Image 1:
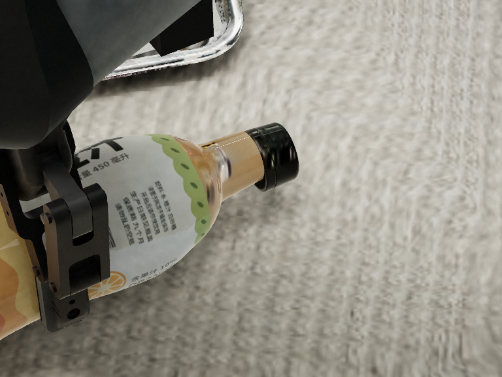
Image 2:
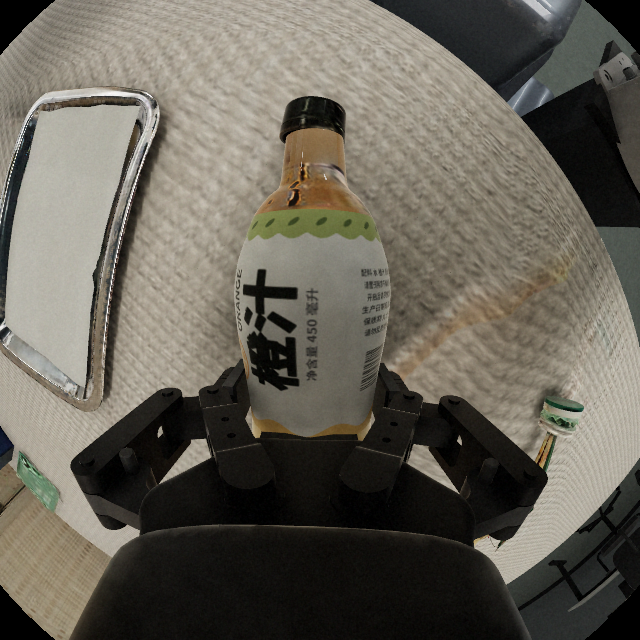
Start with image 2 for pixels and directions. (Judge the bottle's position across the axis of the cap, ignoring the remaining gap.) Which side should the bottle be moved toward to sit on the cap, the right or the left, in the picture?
left
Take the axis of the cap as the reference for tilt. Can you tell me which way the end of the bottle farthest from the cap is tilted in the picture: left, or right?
Right
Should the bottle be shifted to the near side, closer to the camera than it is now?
No
